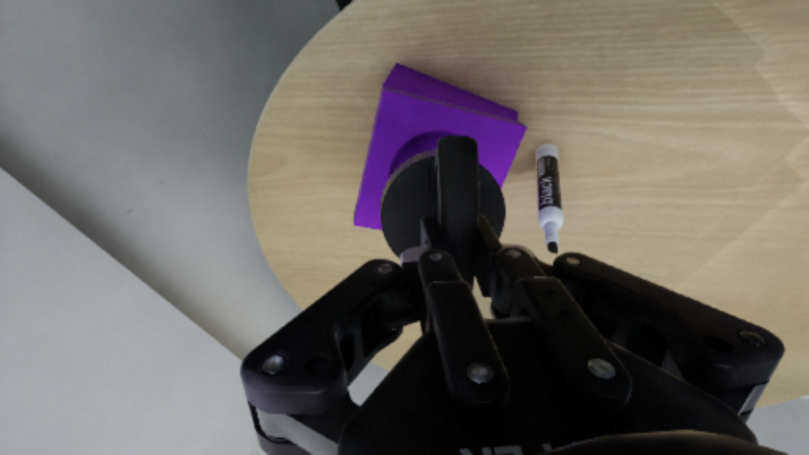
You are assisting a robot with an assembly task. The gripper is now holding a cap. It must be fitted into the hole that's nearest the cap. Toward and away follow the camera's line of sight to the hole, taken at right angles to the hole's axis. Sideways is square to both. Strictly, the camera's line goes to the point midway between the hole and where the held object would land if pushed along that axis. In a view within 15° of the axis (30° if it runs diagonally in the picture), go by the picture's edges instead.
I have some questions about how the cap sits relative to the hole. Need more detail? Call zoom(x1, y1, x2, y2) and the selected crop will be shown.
zoom(280, 70, 570, 360)
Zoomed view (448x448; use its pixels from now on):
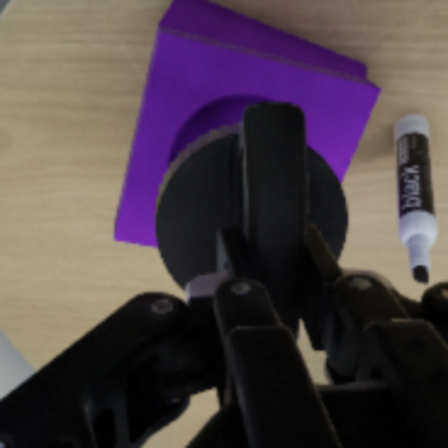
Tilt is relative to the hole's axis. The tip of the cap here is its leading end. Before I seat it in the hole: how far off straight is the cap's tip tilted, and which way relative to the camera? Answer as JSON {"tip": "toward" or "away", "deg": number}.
{"tip": "away", "deg": 12}
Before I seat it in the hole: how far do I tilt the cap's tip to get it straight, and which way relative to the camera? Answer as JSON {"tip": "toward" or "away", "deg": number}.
{"tip": "toward", "deg": 12}
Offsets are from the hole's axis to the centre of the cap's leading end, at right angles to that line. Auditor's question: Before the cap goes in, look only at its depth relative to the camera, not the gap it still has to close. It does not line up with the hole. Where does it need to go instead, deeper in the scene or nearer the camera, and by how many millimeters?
Deeper in the scene, 14.5 mm
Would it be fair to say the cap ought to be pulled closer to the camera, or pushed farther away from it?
pushed
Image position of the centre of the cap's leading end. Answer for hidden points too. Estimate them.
(244, 212)
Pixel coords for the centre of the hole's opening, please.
(238, 163)
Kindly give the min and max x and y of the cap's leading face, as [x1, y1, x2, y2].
[155, 121, 333, 294]
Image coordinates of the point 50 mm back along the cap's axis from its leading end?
(267, 258)
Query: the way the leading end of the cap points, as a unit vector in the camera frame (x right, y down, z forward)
[-0.05, -0.33, 0.94]
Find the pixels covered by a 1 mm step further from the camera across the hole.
1.8
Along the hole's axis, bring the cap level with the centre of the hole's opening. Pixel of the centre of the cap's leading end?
(216, 144)
